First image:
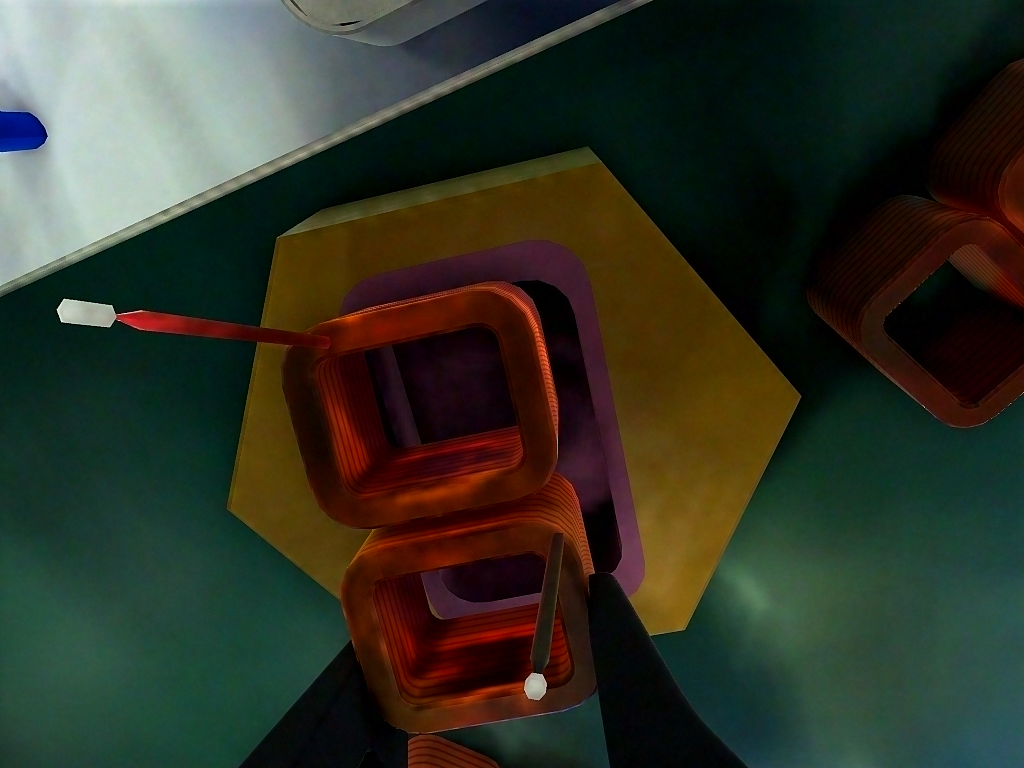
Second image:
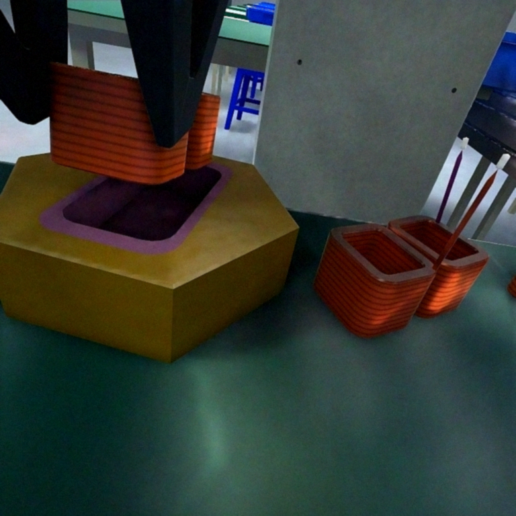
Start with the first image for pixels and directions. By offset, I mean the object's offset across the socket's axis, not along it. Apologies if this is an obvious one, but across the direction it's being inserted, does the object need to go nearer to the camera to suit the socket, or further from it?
further
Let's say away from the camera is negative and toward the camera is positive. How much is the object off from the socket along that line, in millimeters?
+1.0 mm
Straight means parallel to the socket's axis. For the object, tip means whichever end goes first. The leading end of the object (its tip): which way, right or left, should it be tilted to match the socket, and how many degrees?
Left, 4.2°
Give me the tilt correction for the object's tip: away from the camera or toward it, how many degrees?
Toward the camera, 11.3°
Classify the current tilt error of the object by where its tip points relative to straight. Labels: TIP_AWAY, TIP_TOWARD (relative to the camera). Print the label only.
TIP_AWAY
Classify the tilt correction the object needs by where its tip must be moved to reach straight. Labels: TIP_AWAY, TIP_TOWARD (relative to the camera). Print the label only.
TIP_TOWARD
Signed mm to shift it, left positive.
-4.8 mm
